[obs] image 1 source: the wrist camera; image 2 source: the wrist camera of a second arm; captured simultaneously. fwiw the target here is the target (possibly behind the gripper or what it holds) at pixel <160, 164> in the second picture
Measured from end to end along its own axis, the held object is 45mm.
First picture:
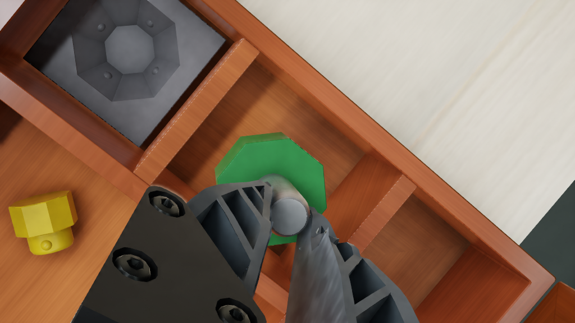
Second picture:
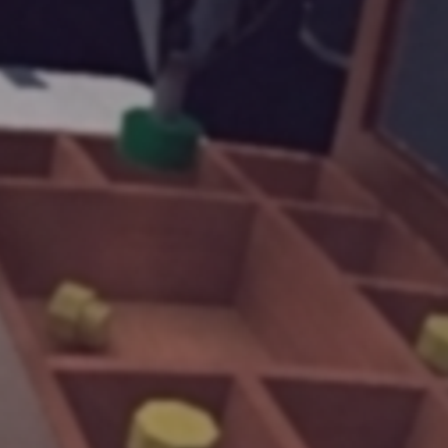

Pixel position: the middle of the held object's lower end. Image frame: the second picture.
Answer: [156, 158]
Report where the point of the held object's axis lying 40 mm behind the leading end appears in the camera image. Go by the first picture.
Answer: [285, 212]
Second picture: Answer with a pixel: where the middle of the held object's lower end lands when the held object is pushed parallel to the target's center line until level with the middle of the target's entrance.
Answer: [154, 166]
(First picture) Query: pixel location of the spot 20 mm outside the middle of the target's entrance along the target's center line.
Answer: [288, 192]
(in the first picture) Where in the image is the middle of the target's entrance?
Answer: [279, 179]
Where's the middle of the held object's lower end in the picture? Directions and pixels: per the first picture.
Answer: [265, 182]
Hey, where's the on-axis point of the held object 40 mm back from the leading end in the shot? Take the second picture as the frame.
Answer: [173, 65]
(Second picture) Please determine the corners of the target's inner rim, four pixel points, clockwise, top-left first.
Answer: [71, 136], [204, 148], [253, 196], [109, 183]
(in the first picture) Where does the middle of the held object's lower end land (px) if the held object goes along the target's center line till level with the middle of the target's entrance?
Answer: [264, 180]
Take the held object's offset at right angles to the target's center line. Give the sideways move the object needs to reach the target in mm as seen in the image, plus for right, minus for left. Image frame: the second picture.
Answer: +2.0 mm
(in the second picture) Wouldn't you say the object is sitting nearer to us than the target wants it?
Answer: Yes
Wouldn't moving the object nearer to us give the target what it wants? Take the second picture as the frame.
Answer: No
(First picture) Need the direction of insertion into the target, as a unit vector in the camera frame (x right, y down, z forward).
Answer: [-0.14, -0.15, 0.98]
